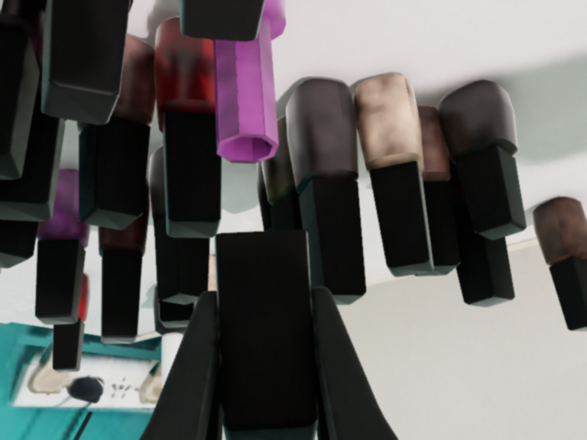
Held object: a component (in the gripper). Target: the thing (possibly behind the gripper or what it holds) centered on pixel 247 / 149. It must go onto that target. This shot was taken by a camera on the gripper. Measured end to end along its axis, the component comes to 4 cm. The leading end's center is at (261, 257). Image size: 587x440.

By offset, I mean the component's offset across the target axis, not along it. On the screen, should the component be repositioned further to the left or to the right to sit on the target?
It should be repositioned further to the left.
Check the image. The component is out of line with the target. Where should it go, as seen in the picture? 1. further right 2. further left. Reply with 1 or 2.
2
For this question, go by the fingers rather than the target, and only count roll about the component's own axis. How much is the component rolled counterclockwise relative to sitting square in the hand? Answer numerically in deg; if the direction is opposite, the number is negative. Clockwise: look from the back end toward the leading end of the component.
-1
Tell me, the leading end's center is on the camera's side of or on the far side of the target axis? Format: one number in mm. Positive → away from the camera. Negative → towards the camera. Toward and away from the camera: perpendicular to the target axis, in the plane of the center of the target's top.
-0.4
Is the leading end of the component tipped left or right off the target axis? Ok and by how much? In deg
0°
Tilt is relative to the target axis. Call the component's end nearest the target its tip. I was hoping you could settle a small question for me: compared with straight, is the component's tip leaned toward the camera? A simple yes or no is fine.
No
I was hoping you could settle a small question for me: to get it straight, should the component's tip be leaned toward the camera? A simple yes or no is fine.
Yes
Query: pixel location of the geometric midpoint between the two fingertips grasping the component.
(265, 301)
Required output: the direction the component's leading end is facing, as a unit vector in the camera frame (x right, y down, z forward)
[-0.08, -0.80, 0.60]
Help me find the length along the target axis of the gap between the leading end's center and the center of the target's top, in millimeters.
27.5
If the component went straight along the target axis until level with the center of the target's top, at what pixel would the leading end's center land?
(255, 148)
